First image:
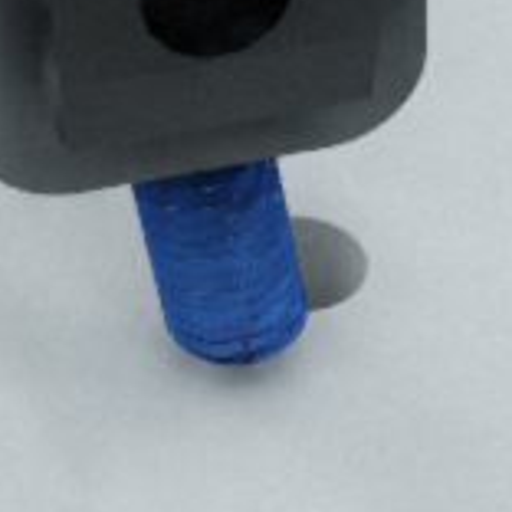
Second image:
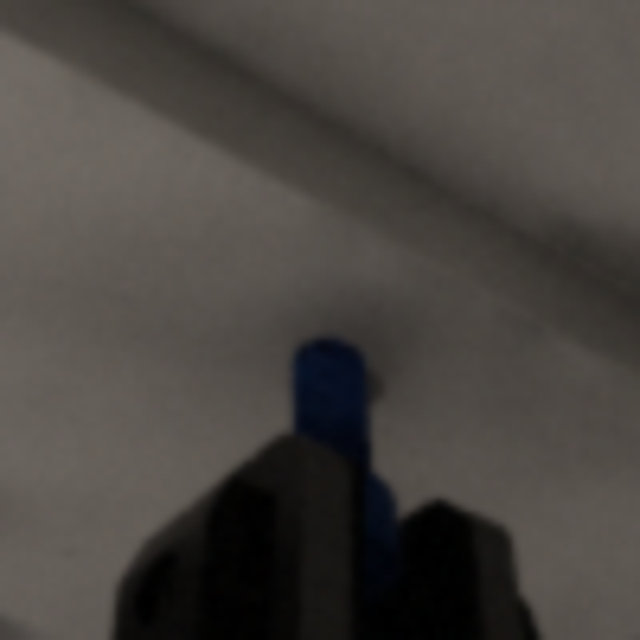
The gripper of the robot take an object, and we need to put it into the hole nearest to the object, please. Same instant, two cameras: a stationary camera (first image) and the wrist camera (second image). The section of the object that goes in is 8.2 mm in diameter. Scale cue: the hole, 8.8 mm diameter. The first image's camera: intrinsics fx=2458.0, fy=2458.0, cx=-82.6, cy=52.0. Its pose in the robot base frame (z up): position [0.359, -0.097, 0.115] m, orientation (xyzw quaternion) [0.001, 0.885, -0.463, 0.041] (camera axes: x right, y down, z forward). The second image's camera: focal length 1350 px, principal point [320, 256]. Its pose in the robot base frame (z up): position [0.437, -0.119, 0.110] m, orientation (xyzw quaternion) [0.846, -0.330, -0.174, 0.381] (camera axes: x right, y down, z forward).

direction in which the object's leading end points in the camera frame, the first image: [0.25, 0.75, 0.61]
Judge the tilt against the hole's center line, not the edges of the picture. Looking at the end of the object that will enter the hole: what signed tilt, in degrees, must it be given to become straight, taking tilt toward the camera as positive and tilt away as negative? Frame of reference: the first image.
5.6°
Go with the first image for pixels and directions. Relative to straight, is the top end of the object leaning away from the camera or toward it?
It leans 5.6 degrees toward the camera.
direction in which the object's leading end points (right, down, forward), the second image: [-0.03, -0.63, 0.77]
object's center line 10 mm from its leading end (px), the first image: [206, 192]
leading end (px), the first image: [237, 317]
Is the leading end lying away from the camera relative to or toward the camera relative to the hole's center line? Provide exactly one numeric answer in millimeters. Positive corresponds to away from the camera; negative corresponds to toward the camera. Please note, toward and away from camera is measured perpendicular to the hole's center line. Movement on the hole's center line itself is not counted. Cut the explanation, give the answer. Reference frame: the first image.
-7
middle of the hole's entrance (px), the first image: [291, 261]
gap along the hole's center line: 2 mm
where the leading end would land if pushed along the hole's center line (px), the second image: [328, 348]
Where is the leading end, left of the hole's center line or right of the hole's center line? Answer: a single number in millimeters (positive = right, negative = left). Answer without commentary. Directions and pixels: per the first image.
-3
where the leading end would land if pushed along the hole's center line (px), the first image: [237, 339]
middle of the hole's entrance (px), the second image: [346, 388]
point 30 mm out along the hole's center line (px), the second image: [337, 632]
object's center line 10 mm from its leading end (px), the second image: [331, 427]
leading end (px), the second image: [328, 361]
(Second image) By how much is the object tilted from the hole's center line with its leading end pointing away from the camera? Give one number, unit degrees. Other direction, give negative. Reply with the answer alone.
+10.4
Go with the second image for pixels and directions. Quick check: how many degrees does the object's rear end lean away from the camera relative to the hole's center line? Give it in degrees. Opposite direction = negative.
-10.4
